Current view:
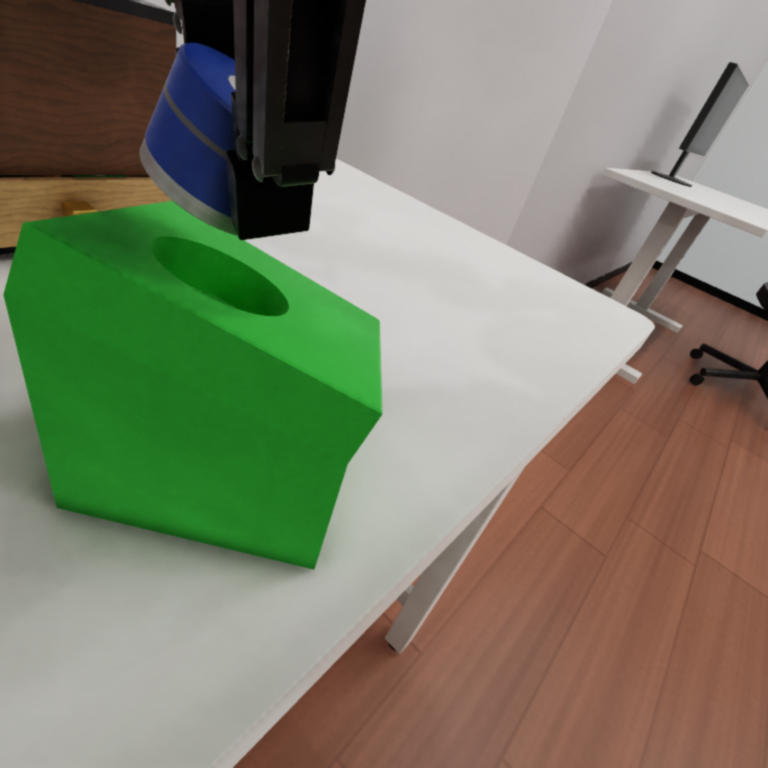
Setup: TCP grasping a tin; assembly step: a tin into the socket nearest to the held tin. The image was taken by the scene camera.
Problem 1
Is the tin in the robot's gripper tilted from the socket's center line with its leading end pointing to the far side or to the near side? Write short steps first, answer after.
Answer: If it were straight, the tin would be seen about 79° from end-on
It's seen about 65° from end-on
Its rear end leans 79 - 65 = 14° to the near side, so its leading end points to the far side
Answer: far side
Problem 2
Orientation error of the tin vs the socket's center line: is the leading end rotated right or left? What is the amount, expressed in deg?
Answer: left, 4°
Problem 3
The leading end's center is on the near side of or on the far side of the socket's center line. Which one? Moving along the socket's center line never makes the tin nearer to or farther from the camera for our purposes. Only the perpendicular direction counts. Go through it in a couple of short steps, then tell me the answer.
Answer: Leading end at (212, 189), socket at (224, 275)
Gap along the axis ≈ 22.3 mm
Pushed straight in, it lands at (182, 260)
Its miss has a component of 4.1 px to the near side
Scale that way ≈ 1.09 px/mm
Offset = 4.1 / 1.09 = 3.8 mm
Answer: near side
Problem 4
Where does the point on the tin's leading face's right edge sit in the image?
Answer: (273, 228)
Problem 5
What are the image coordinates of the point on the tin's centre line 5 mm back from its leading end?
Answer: (220, 174)
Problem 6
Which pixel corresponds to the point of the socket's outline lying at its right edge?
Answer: (289, 306)
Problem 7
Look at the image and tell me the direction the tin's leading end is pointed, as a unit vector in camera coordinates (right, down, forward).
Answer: [-0.62, 0.59, 0.51]
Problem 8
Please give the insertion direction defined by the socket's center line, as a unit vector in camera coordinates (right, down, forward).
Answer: [-0.52, 0.78, 0.35]
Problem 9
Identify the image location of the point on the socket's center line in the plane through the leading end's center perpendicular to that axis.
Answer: (255, 210)
